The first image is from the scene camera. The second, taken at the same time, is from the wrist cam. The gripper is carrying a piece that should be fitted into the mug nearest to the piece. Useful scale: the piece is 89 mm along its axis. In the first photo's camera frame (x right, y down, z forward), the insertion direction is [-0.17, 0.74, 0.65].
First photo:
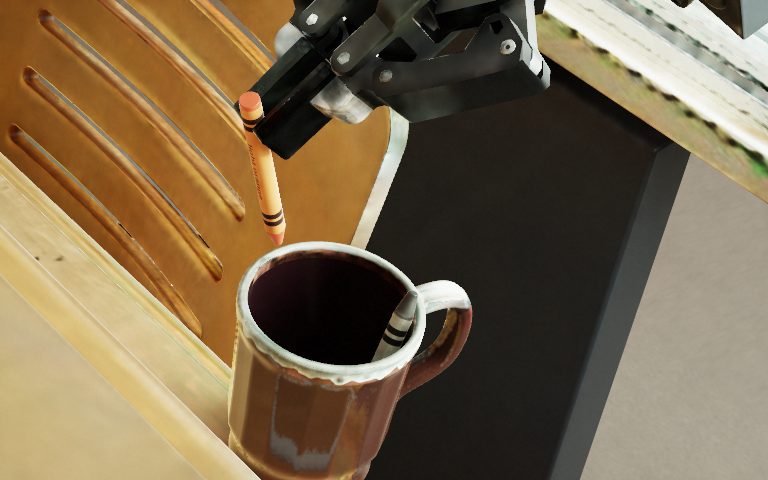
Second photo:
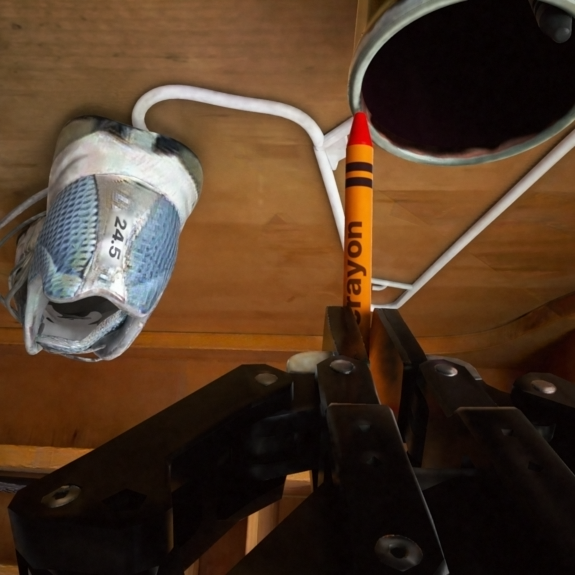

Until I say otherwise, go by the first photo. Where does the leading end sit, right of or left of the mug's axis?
Left
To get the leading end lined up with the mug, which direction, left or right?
Right
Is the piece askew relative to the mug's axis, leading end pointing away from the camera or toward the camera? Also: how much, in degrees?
Away, 15 degrees
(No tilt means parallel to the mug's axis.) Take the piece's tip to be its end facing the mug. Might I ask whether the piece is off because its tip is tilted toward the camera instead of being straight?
No
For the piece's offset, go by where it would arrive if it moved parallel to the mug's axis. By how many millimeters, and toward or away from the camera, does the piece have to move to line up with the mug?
21 mm toward the camera.
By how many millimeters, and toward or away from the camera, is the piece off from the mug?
21 mm away from the camera.
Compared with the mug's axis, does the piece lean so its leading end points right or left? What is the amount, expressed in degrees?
Right, 13 degrees
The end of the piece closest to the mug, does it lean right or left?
It leans right.
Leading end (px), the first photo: [278, 242]
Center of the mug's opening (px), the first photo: [332, 303]
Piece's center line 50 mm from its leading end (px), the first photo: [262, 165]
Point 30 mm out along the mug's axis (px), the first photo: [344, 246]
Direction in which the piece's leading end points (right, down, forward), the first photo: [0.08, 0.58, 0.81]
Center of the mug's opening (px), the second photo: [471, 93]
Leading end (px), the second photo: [360, 113]
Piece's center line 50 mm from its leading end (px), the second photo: [357, 276]
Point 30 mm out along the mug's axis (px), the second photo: [479, 175]
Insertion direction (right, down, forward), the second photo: [0.06, -0.91, 0.42]
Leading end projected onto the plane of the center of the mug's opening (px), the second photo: [360, 96]
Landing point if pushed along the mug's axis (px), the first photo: [276, 254]
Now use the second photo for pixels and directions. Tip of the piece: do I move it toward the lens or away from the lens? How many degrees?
Away from the lens, 19°
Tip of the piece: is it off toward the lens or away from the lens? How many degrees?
Toward the lens, 19°
